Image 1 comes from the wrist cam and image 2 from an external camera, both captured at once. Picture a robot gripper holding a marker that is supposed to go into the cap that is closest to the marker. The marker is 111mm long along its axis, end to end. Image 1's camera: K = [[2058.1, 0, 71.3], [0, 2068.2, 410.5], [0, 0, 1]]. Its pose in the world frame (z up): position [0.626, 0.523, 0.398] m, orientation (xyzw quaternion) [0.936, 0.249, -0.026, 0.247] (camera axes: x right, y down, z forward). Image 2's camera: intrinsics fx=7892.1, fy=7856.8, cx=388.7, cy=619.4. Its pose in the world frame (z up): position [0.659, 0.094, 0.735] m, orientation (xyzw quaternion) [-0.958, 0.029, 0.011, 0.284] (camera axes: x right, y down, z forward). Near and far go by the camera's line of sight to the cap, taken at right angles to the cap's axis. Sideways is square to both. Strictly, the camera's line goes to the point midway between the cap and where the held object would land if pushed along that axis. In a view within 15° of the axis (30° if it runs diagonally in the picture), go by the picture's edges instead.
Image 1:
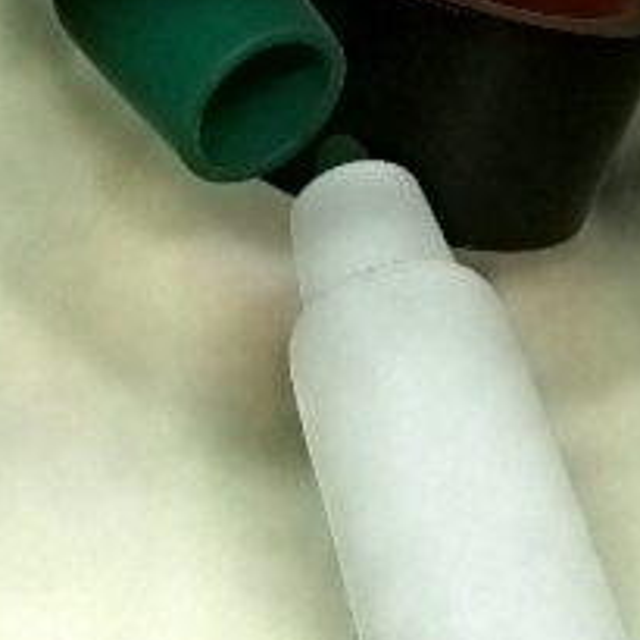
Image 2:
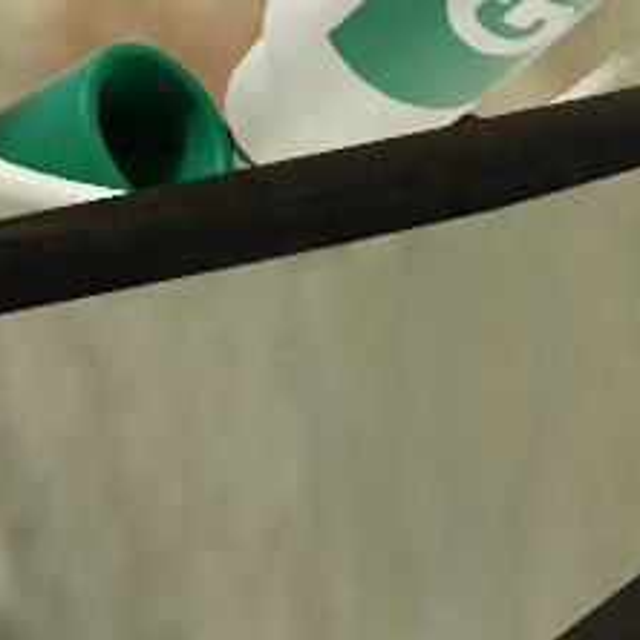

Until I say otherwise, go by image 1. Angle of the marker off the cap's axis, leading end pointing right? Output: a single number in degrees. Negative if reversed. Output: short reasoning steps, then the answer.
Leading end at (336, 146)
30 mm back along its center line: (421, 421)
If it were straight, that would be at (532, 395)
The difference has a component of 102.9 px left
At about 13.21 px/mm, that's 102.9 / 13.21 = 7.8 mm
Its tail end leans asin(7.8 / 30) = 15° that way, so its leading end points right
So: +15
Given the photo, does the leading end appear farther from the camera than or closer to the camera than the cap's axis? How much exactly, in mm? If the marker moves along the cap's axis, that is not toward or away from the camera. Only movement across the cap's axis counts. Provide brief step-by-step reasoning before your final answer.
Image 1: leading end at (336, 146), cap at (265, 108)
Image 2: leading end at (250, 148), cap at (161, 135)
Let g be the gap along the axis, d the offset away from image 1's camera, and s the offset to the right in image 1
s ≈ 2.7 mm
In image 1 it looks 6.2 mm out along the axis: 0.79 g + 0.61 d - 0.01 s = 6.2
In image 2 it looks 4.8 mm across the axis (down is positive): 0.96 d - 0.29 s = 4.8
Solving: g = 3.4 mm, d = 5.8 mm
So: 5.8 mm farther
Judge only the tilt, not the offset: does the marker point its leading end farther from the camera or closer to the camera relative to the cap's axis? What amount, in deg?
10° farther
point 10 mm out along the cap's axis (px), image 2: (242, 81)
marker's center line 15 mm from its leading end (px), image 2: (329, 79)
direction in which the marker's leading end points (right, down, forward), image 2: [-0.42, 0.31, 0.85]
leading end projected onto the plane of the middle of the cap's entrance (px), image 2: (223, 165)
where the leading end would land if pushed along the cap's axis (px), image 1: (316, 121)
